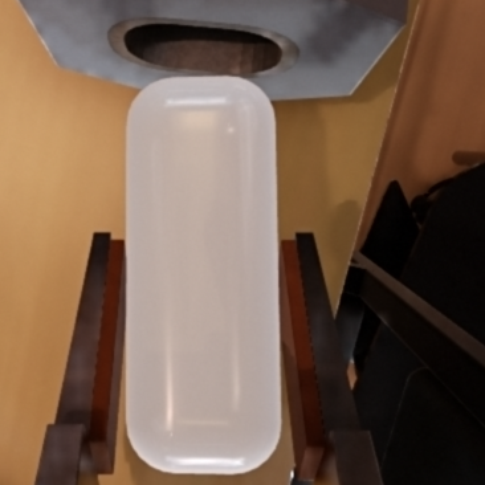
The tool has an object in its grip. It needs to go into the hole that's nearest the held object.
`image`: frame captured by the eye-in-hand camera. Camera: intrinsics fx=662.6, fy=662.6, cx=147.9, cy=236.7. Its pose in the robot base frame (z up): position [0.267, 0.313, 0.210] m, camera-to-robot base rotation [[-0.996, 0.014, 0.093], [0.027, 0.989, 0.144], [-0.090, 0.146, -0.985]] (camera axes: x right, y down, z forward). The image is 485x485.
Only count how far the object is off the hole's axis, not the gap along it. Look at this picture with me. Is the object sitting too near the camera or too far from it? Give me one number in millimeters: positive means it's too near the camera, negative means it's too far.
-3 mm
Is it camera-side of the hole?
No.
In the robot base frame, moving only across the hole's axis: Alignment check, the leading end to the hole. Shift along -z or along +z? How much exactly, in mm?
+z, 3 mm
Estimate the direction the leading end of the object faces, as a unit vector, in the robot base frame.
[0.00, -0.97, -0.23]
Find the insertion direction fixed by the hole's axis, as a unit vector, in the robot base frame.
[-0.13, -0.96, -0.23]
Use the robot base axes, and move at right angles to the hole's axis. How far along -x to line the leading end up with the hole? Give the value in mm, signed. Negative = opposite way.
0
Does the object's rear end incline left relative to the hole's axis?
No
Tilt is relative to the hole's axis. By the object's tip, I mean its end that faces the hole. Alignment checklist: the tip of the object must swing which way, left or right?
right
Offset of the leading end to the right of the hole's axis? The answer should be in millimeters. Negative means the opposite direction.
0
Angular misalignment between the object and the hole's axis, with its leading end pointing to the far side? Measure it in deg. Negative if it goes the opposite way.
1
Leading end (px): (199, 81)
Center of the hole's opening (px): (202, 50)
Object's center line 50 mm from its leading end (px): (201, 296)
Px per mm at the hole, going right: 4.4
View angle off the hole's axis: 70 deg
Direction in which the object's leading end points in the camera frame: [0.00, -1.00, 0.09]
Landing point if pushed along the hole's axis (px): (202, 55)
